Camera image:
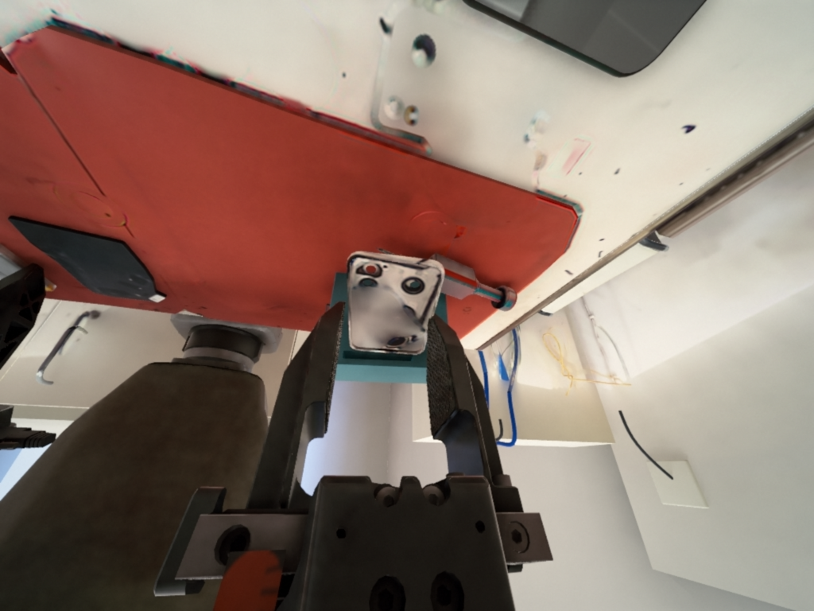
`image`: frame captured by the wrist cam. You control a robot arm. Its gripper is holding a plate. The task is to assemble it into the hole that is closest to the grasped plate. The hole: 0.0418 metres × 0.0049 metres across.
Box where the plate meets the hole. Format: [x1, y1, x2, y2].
[330, 250, 490, 410]
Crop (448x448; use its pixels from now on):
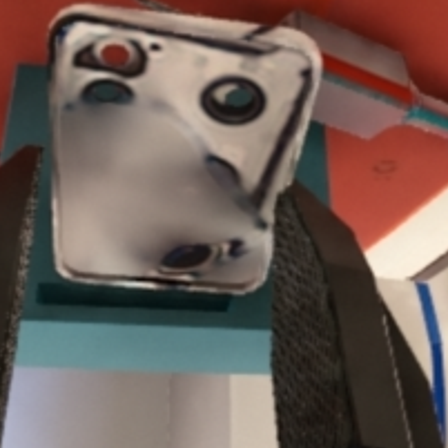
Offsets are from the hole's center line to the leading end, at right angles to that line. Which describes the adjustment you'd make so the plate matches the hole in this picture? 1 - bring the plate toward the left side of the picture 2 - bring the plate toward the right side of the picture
1
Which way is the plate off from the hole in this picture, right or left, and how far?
Right, 4.5 mm
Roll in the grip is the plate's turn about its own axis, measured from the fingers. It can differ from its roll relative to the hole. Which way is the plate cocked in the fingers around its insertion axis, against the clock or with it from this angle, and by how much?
With the clock, 3°
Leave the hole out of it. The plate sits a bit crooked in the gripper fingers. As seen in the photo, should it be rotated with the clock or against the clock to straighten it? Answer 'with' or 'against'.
against
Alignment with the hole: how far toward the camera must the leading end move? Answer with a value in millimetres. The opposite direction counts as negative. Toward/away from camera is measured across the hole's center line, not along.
-2.0
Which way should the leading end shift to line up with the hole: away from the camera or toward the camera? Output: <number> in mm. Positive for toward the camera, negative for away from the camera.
-2.0
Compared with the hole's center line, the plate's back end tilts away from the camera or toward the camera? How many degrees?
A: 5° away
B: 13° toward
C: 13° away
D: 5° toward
C
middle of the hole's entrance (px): (136, 297)
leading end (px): (159, 283)
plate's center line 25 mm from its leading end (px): (170, 199)
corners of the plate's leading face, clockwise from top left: (68, 270), (250, 283), (250, 296), (66, 282)
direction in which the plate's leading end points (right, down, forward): [-0.13, 0.69, 0.71]
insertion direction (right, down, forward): [-0.10, 0.51, 0.85]
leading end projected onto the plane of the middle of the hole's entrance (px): (157, 307)
